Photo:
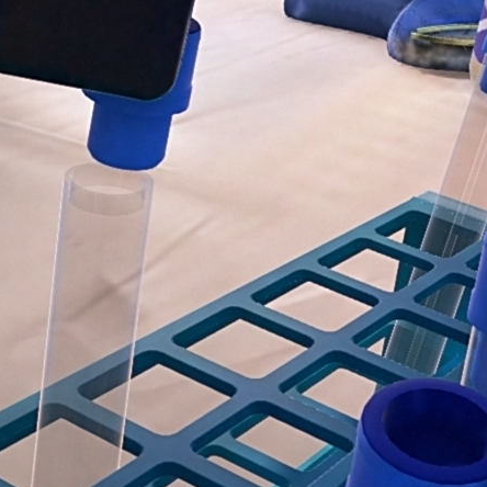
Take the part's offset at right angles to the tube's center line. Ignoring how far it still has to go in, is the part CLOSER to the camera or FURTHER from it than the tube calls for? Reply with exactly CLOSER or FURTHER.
CLOSER

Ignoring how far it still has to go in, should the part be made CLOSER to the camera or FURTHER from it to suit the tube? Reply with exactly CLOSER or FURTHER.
FURTHER

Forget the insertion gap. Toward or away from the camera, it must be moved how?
Away from the camera

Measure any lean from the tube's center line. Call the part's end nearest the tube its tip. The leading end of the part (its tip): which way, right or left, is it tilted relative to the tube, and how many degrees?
Left, 4°

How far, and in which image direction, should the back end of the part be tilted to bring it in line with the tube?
4° to the left

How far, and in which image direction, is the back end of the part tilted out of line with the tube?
4° to the right

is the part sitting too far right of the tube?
yes

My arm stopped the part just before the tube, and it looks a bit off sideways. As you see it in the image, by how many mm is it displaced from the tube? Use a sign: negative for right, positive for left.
-2 mm

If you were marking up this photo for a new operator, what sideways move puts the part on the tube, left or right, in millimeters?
Left, 2 mm
